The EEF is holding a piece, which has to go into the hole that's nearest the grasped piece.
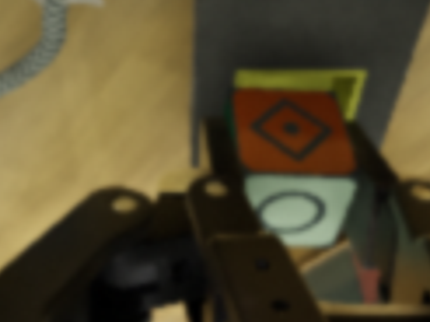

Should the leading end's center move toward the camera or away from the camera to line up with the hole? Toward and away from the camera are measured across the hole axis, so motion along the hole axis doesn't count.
away

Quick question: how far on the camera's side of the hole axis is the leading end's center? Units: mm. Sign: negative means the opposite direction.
+5.9

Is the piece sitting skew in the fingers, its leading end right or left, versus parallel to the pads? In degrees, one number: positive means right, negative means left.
-1

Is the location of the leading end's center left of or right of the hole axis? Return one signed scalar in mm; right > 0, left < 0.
-6.4

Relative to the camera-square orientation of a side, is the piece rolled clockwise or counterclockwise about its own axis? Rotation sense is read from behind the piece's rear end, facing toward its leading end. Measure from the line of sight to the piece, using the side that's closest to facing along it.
clockwise

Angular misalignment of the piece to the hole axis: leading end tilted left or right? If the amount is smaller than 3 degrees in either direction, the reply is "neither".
neither

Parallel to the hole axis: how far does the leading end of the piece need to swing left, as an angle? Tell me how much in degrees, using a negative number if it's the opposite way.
-1
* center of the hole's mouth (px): [293, 114]
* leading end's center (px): [272, 125]
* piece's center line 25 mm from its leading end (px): [286, 199]
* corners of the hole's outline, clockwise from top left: [244, 75], [357, 76], [336, 149], [235, 149]
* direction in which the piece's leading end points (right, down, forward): [-0.02, -0.62, 0.78]
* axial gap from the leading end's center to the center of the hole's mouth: 8.0 mm
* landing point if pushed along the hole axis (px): [269, 104]
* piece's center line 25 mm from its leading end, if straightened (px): [284, 200]
